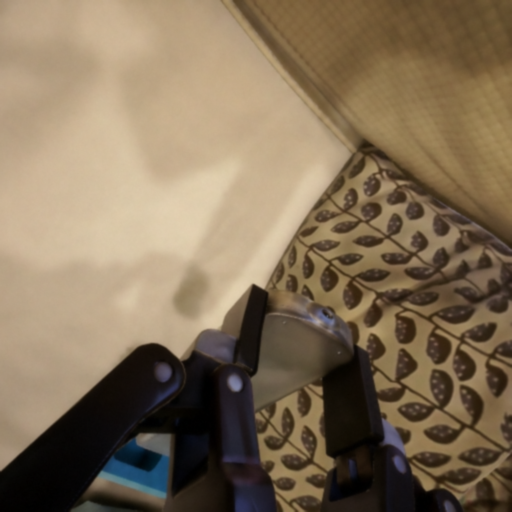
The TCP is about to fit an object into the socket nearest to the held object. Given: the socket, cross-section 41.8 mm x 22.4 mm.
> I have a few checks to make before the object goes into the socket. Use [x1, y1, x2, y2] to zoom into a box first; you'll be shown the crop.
[60, 352, 220, 512]
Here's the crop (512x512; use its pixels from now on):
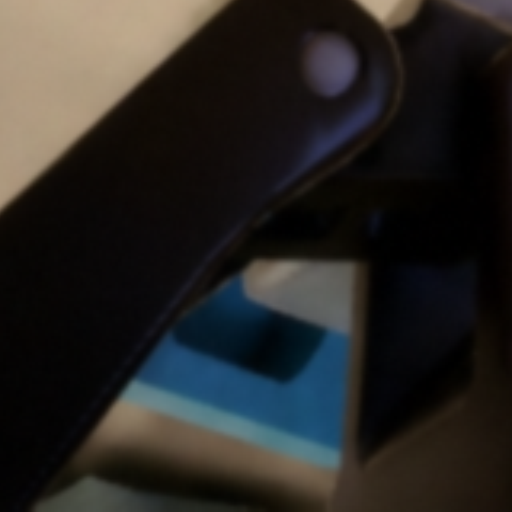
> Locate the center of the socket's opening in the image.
[252, 311]
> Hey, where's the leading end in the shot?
[300, 291]
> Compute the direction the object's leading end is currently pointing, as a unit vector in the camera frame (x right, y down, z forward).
[-0.56, 0.60, 0.57]
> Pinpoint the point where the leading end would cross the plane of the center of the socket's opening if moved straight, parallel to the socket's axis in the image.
[203, 299]
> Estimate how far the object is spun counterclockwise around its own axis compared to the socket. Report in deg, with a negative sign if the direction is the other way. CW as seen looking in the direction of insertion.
-1.6
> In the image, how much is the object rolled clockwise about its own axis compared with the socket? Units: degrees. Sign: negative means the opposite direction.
+1.6
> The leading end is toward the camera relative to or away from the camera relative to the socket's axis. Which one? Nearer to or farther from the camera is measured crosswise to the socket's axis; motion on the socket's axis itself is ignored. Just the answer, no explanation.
toward
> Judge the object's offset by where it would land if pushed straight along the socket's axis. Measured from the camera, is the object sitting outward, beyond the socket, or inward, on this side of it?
Inward
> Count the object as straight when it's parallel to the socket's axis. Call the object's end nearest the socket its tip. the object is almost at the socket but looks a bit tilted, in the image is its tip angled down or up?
its tip is angled down.
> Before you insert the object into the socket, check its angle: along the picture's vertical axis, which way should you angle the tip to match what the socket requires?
Up
